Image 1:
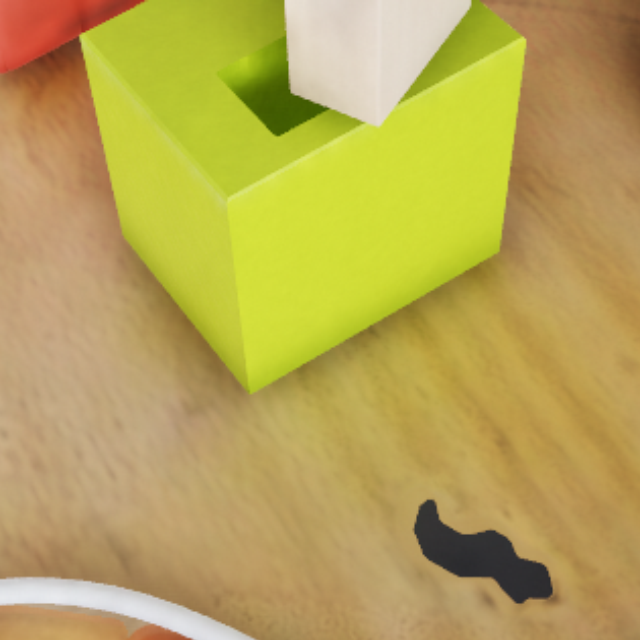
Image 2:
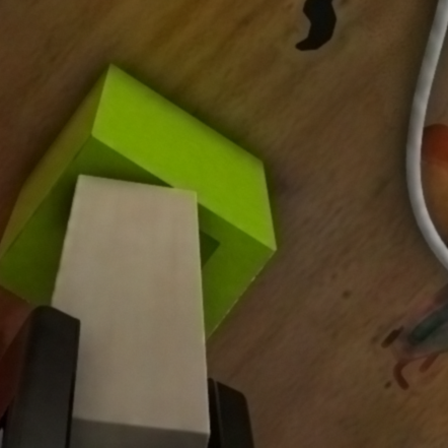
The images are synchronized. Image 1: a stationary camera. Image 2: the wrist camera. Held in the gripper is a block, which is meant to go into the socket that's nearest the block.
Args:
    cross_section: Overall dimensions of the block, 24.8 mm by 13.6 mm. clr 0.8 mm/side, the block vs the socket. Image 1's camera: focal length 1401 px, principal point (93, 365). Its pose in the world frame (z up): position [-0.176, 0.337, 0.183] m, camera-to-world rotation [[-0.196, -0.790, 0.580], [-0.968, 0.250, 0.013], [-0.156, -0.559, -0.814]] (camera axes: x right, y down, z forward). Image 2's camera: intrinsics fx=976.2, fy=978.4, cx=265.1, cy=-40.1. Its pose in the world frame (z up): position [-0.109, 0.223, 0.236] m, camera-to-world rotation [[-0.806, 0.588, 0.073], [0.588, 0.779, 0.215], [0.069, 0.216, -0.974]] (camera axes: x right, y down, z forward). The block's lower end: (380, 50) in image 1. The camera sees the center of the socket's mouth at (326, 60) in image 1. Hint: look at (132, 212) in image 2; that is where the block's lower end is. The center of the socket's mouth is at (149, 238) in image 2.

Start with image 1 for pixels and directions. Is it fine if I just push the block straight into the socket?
No. Twist the block 24 deg clockwise, as seen from its rear end. Shift the block 7 mm left and 1 mm towards the camera. Then guide it straight in.
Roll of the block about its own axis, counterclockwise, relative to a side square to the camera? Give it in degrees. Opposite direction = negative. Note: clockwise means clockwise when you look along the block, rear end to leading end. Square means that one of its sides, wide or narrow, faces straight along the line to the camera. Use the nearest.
-29
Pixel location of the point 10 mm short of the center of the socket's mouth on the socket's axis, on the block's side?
(325, 4)
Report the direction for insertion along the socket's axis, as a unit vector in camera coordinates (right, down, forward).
[0.16, 0.56, 0.81]
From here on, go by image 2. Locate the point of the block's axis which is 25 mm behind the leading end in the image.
(127, 274)
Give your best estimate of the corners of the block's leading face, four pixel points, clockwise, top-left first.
(78, 173), (196, 190), (184, 249), (68, 233)
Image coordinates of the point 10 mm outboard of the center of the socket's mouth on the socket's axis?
(147, 263)
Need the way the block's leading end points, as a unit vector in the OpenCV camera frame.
[-0.09, -0.21, 0.97]
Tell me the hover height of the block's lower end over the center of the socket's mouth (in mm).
0
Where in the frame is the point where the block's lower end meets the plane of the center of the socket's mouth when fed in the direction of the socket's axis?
(132, 210)
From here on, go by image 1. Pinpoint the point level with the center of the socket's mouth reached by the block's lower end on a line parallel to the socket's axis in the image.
(380, 52)
